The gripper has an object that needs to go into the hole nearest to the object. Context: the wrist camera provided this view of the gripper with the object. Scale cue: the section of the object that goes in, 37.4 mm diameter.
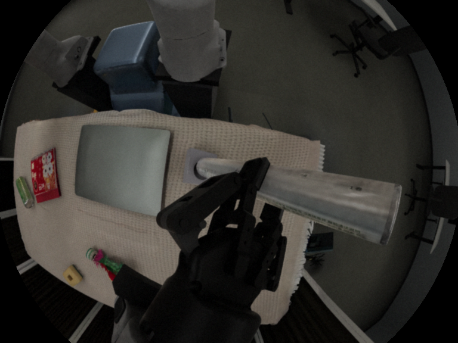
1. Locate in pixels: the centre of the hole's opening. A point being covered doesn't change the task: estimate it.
[202, 170]

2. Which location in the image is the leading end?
[204, 166]

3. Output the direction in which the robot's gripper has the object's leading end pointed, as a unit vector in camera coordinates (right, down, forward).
[-0.49, -0.12, 0.87]

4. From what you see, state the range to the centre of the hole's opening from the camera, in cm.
32.6 cm

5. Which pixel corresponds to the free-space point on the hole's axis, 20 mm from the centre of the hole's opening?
[206, 169]

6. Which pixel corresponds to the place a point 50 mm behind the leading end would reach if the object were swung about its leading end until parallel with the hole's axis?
[218, 162]

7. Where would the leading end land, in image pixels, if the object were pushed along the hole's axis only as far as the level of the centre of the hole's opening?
[203, 167]

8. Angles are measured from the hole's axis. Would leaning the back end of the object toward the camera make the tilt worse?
Yes

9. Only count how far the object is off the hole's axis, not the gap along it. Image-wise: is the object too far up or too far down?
Too far up

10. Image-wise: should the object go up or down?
Down

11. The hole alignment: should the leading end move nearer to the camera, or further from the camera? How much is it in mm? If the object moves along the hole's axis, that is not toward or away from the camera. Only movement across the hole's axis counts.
Unclear from this view: probably between 7.0 mm nearer and 3.0 mm further. I'd look again from closer, or from another side.

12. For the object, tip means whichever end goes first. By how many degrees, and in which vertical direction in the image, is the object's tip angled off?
11.1° up

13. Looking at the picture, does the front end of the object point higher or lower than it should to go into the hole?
higher
